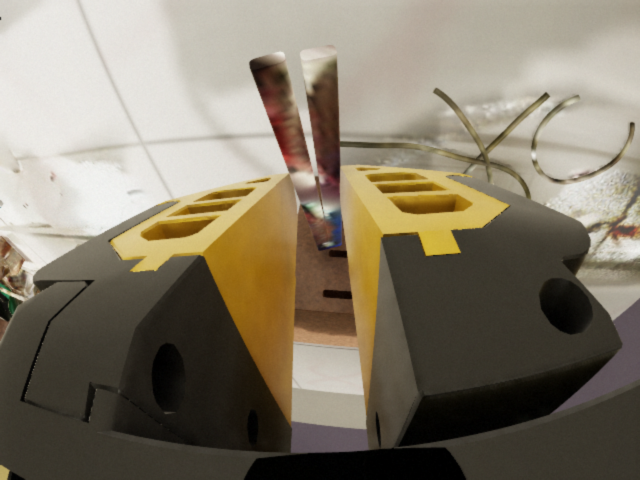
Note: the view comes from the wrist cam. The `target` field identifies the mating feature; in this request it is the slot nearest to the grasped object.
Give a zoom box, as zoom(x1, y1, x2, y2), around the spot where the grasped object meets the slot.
zoom(250, 140, 390, 280)
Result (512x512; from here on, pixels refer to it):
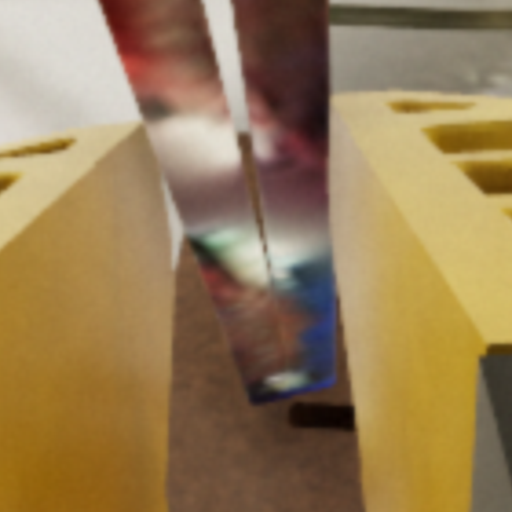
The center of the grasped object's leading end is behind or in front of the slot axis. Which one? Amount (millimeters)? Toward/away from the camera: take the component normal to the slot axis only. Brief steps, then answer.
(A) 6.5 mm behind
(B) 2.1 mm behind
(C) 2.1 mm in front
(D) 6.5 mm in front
Leading end at (291, 385), slot at (340, 417)
Gap along the axis ≈ 4.7 mm
Pushed straight in, it lands at (293, 407)
Its miss has a component of 13.9 px away from the viewer
Scale that way ≈ 6.55 px/mm
Offset = 13.9 / 6.55 = 2.1 mm
Answer: B
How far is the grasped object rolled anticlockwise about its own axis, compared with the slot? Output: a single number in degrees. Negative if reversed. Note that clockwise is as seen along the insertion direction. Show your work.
Across its leading end, its midline runs from (246, 395) to (335, 374)
Matched to the slot, that would run from (246, 381) to (336, 389)
So it's rolled about 19° anticlockwise
Answer: +19
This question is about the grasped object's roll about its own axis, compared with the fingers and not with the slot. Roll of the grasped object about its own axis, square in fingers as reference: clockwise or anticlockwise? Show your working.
Across its leading end, its midline runs from (246, 395) to (335, 374)
Square in the fingers, that would run from (245, 388) to (336, 382)
So it's rolled about 10° anticlockwise
Answer: anticlockwise
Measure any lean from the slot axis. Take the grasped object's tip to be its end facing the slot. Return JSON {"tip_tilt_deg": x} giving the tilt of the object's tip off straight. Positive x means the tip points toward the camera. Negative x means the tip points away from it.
{"tip_tilt_deg": -19}
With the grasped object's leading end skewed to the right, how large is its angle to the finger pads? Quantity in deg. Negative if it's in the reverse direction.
+1
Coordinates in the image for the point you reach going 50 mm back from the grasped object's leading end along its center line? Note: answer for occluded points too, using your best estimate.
(256, 208)
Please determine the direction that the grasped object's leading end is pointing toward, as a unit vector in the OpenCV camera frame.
[0.08, 0.31, 0.95]
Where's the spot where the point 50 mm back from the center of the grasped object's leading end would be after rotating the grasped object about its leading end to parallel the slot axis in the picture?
(251, 60)
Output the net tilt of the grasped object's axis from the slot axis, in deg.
19 deg
